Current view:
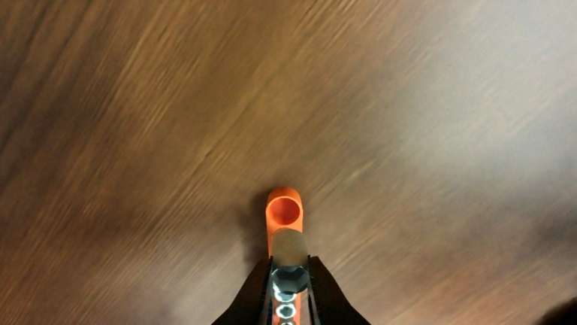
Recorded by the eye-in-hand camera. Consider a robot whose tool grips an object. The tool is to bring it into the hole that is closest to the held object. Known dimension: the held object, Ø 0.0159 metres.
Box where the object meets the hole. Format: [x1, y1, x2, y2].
[240, 180, 360, 300]
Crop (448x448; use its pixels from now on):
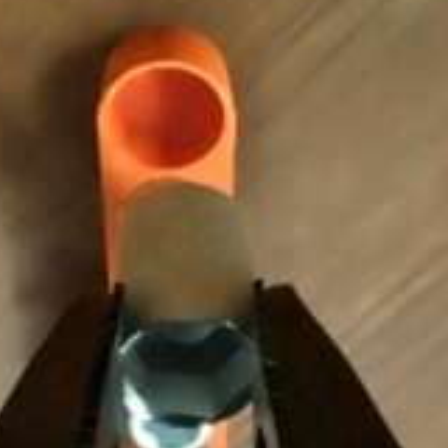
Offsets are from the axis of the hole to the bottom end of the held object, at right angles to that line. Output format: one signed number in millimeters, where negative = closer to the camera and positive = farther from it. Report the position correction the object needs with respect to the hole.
-4.8
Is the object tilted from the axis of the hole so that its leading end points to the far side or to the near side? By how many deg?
1.8 deg to the near side
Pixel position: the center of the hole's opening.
x=165, y=118
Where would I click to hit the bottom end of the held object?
x=184, y=233
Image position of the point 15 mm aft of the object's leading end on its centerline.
x=188, y=331
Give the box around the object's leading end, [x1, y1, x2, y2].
[118, 179, 250, 285]
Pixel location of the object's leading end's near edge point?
x=184, y=178
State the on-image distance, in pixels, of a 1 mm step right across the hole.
7.3
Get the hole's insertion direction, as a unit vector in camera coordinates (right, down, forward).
[-0.02, -0.34, 0.94]
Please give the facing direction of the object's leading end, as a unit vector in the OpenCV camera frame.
[-0.02, -0.37, 0.93]
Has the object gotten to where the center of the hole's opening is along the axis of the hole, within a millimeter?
no
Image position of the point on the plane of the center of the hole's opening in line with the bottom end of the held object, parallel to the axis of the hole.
x=182, y=148
